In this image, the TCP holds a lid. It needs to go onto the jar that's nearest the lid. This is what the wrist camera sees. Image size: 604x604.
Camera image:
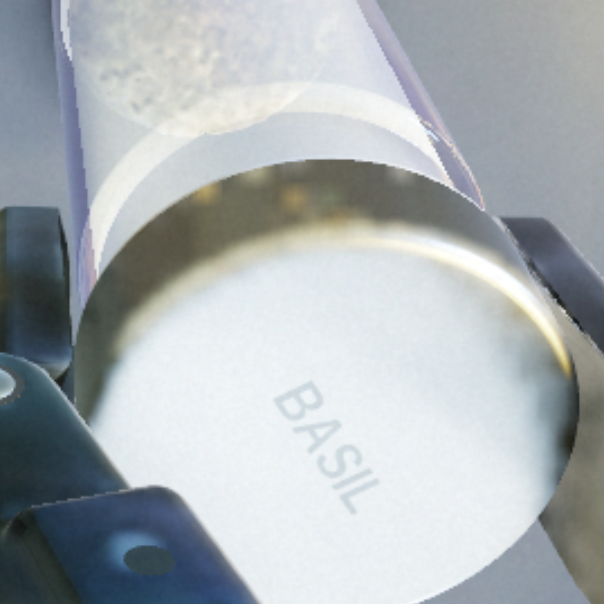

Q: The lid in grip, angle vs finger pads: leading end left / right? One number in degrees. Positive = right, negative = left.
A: 0
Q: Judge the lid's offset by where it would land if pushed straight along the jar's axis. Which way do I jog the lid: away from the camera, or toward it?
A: away
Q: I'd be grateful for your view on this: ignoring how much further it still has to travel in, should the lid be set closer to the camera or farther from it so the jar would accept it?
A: farther
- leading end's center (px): (303, 354)
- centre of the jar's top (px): (285, 278)
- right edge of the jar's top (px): (484, 221)
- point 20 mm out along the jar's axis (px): (321, 395)
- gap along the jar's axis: 14.7 mm
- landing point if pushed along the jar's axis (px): (278, 271)
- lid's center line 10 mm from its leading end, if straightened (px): (323, 419)
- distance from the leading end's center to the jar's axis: 1.2 mm
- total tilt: 1°
